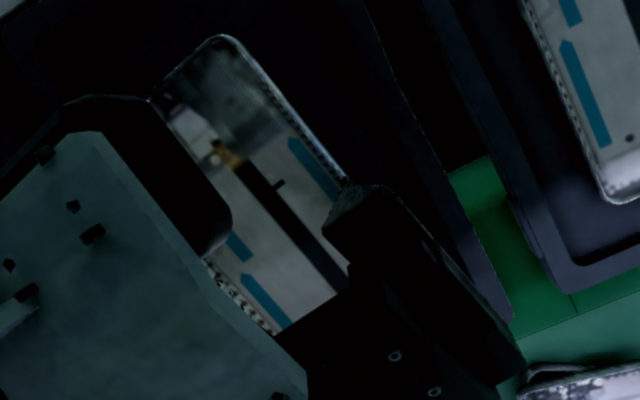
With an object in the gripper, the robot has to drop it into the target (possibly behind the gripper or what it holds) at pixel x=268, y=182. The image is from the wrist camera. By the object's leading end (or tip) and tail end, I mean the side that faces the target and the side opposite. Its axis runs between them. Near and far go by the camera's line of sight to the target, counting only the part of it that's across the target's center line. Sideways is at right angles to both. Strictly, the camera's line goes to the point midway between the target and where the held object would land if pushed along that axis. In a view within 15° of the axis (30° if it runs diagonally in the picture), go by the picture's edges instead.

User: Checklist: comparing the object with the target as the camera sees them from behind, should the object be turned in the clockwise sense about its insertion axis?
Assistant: Yes
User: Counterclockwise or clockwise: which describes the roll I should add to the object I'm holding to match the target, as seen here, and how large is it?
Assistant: Clockwise, 9.9°.
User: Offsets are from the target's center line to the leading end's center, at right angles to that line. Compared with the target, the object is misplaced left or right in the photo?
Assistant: Right
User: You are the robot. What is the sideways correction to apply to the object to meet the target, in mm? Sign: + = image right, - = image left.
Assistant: -21.4 mm
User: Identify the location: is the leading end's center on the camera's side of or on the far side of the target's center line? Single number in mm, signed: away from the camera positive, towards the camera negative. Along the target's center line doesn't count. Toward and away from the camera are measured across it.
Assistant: 7.1
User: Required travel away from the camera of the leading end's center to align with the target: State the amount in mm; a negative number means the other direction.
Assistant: -7.1
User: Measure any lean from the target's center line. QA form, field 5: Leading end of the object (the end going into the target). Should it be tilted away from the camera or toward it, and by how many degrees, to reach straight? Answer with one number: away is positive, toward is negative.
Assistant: 3.5°
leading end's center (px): [290, 240]
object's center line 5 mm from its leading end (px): [288, 245]
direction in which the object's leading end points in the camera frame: [0.10, -0.32, 0.94]
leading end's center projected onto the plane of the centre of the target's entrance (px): [300, 214]
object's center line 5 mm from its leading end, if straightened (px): [288, 245]
